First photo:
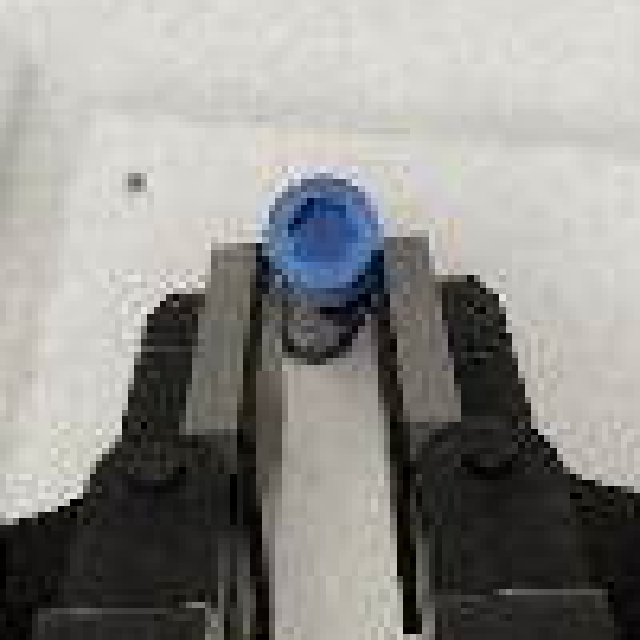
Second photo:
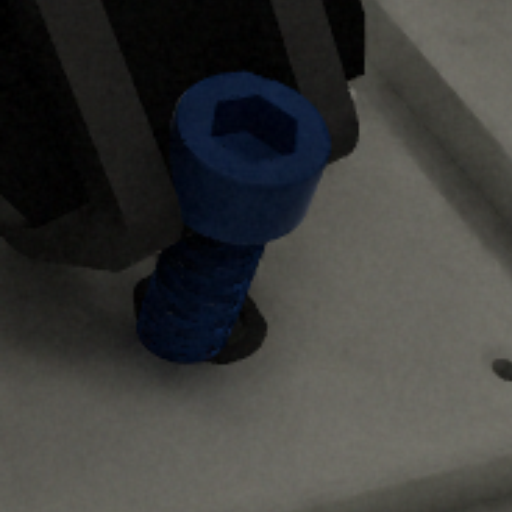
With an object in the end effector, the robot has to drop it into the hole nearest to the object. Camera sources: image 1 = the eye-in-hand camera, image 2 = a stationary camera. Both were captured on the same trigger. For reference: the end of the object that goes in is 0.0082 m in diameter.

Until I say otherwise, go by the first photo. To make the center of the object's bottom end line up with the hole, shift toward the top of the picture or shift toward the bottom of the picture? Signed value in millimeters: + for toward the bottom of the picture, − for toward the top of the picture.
3.6
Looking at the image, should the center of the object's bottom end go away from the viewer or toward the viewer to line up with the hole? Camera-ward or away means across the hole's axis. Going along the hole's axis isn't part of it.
away
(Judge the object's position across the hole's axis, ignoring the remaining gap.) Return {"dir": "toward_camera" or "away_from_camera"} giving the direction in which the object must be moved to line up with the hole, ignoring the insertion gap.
{"dir": "away_from_camera"}
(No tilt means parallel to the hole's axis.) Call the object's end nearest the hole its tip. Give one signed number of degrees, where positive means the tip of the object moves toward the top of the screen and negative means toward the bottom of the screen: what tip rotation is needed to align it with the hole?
9.0
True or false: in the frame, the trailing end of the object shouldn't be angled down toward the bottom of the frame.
False
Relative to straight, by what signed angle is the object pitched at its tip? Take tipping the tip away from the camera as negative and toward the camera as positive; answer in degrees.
-8.2°
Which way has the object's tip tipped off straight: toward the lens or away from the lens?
Away from the lens, by 8.2°.
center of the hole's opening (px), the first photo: (315, 312)
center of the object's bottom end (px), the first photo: (344, 293)
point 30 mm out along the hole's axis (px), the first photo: (230, 272)
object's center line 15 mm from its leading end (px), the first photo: (331, 262)
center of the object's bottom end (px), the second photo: (182, 329)
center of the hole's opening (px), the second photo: (200, 314)
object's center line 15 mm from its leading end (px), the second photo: (220, 228)
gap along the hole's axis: 1.2 mm
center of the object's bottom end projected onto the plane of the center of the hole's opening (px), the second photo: (178, 339)
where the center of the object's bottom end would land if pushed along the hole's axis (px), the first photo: (347, 294)
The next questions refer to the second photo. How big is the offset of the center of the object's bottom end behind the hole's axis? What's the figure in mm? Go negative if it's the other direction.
-4.6
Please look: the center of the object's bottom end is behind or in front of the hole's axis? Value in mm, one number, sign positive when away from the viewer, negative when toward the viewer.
-4.6
